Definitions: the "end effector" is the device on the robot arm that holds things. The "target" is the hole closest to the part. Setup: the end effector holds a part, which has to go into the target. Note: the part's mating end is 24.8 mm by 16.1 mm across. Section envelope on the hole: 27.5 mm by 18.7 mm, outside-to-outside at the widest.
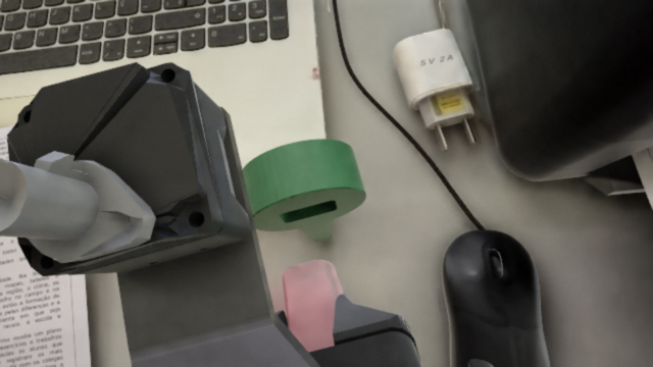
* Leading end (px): (306, 263)
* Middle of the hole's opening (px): (309, 212)
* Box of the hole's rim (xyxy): [278, 199, 337, 223]
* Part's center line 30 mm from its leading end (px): (321, 330)
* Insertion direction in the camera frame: [-0.24, -0.91, 0.33]
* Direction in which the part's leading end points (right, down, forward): [-0.24, -0.92, 0.31]
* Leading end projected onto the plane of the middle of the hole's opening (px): (295, 215)

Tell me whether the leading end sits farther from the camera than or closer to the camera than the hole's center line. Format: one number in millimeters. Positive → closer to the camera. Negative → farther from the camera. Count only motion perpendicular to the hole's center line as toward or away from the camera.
0.6

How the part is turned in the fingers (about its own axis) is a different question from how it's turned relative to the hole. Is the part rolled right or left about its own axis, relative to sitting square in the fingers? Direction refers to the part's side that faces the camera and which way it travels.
Left

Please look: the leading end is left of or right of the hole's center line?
Left

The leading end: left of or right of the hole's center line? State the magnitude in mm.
Left, 6.9 mm

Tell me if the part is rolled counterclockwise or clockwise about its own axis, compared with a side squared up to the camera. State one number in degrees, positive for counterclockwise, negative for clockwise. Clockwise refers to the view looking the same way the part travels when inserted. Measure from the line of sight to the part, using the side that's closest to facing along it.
15

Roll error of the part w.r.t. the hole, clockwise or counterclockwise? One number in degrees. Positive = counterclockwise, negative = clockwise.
9

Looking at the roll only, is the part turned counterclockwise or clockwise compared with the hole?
Counterclockwise
